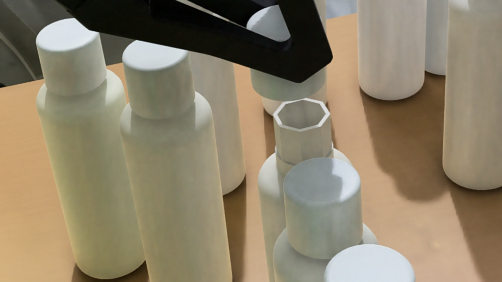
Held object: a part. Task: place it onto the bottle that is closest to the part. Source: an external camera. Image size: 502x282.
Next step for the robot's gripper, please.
Shift the part 4 mm to the right and 3 mm further from the camera. Then slide it straight on.
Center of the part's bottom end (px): (288, 80)
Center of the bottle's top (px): (301, 114)
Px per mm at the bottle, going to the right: 2.9
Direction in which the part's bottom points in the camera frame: [0.09, 0.78, 0.62]
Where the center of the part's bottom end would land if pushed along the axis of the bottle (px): (291, 120)
